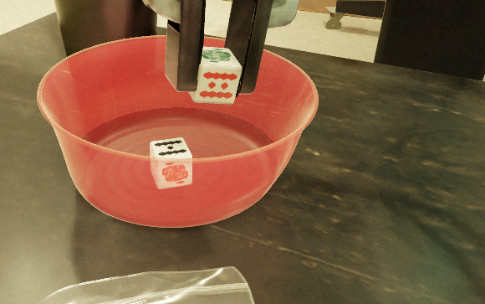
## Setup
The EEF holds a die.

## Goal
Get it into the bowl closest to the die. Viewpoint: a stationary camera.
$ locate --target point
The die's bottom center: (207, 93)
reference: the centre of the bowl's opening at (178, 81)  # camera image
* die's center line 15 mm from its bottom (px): (216, 58)
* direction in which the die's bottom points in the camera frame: [-0.18, 0.85, 0.50]
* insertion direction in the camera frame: [-0.02, 0.88, 0.47]
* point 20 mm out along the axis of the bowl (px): (179, 38)
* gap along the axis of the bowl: 7.8 mm
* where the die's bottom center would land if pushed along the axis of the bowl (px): (207, 111)
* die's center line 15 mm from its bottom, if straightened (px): (209, 56)
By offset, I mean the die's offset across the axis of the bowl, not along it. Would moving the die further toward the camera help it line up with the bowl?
No
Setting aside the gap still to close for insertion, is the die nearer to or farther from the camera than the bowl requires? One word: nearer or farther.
nearer
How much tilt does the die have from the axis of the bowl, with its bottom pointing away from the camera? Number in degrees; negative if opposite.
+2
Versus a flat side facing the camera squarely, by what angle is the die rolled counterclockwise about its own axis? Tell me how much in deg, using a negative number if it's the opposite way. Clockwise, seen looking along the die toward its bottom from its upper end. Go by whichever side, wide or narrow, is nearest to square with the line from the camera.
+22
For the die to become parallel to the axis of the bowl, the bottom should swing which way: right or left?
right
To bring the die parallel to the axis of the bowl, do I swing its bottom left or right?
right
